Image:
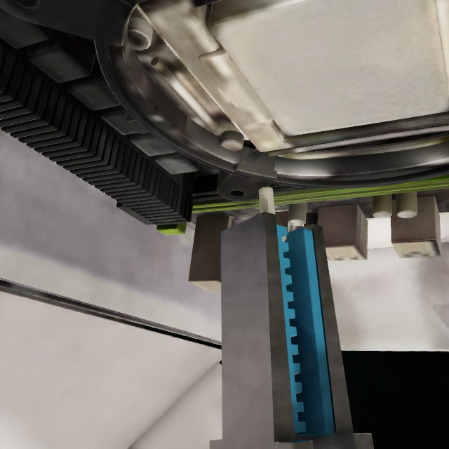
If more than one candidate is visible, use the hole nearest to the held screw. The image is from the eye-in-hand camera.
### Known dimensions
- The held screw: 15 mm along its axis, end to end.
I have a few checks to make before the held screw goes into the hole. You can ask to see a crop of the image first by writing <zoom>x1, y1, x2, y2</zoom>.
<zoom>200, 150, 340, 290</zoom>
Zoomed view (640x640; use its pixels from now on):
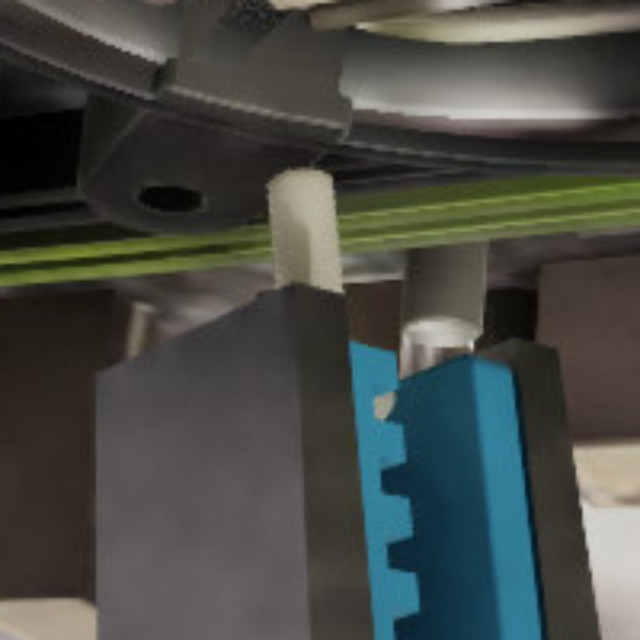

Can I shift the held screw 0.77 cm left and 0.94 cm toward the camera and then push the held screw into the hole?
No. That move goes the wrong way. Swing the held screw's back end 9° left, pivoting on its leading end. Move the held screw 0.77 cm left and 0.94 cm away from the camera. Then push it straight in.
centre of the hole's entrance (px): (170, 201)
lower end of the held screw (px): (299, 177)
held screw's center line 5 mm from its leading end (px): (306, 256)
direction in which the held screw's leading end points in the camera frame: [-0.06, -0.94, 0.35]
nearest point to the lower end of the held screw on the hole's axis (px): (167, 228)
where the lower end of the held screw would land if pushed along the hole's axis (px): (301, 148)
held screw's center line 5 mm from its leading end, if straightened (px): (293, 256)
